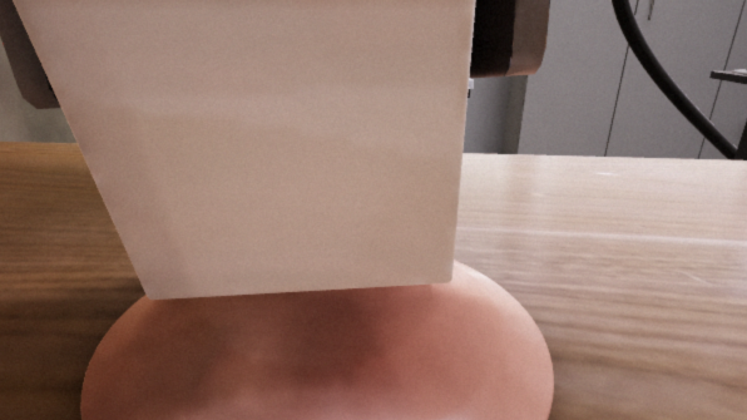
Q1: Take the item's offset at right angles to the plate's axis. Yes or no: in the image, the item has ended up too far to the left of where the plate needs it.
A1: Yes
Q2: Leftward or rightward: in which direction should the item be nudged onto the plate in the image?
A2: Rightward
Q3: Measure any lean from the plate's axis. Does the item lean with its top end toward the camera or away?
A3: toward
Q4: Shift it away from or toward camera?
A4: Toward
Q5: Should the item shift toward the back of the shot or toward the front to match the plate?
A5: Toward the front
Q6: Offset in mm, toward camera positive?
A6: -4.2 mm
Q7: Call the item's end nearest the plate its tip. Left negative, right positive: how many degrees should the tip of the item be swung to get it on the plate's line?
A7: -4°
